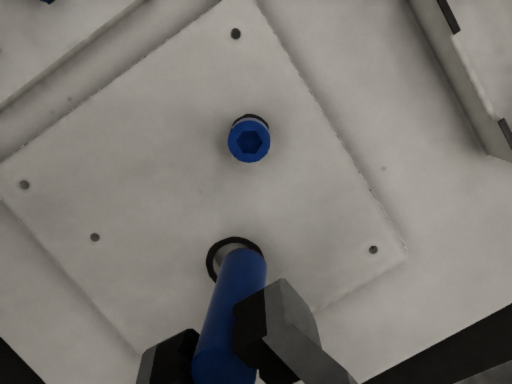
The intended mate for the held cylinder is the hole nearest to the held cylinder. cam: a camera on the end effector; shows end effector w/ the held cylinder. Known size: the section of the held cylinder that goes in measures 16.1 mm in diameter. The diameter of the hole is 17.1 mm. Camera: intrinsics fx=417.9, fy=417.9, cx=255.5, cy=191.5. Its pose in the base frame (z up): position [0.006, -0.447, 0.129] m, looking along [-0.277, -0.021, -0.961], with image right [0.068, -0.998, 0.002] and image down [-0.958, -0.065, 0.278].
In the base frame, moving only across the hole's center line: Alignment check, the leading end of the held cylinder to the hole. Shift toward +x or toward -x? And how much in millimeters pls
-x, 3.4 mm

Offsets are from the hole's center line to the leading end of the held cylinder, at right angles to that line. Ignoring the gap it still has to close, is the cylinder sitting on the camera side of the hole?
Yes

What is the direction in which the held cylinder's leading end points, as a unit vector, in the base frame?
[0.07, -0.08, -0.99]

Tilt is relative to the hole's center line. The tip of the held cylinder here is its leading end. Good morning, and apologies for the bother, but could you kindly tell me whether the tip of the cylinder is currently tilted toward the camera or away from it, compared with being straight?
Toward

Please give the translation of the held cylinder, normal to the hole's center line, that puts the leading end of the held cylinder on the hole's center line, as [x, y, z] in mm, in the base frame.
[-3.4, 3.3, 0.0]

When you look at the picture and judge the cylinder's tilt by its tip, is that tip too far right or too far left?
The tip is too far right.

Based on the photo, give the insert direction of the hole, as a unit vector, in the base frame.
[0.00, 0.00, -1.00]

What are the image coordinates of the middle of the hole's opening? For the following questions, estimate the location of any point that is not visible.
x=235, y=264

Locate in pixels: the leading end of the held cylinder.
x=244, y=267

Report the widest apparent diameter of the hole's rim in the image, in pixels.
46 px

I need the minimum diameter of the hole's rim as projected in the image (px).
41 px

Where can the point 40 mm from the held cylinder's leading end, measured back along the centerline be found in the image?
x=227, y=345

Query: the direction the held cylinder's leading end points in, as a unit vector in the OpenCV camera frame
[0.08, -0.34, 0.94]

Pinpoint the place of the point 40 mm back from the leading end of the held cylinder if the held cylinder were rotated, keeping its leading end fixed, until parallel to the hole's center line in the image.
x=240, y=337

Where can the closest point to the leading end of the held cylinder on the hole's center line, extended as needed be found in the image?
x=234, y=275

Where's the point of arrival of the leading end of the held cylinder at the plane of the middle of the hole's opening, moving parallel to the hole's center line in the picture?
x=245, y=256
